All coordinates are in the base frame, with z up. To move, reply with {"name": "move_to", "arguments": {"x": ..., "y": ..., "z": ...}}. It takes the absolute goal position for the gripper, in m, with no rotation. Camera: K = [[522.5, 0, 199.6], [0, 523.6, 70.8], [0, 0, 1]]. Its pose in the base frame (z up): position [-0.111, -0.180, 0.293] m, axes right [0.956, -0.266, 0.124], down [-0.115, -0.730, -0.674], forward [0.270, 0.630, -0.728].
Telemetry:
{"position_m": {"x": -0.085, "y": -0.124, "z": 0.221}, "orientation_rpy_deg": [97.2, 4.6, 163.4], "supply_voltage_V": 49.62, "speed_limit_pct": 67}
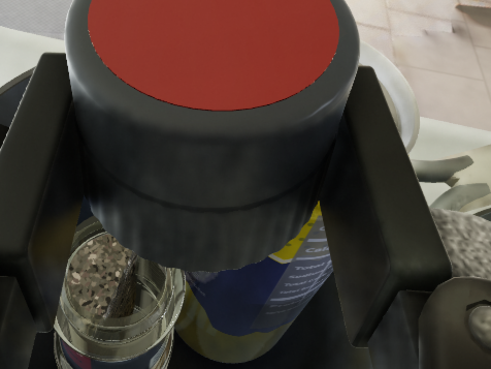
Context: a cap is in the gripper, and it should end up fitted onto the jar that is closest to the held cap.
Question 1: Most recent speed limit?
67%

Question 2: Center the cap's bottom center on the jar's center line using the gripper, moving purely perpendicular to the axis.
{"name": "move_to", "arguments": {"x": -0.099, "y": -0.115, "z": 0.221}}
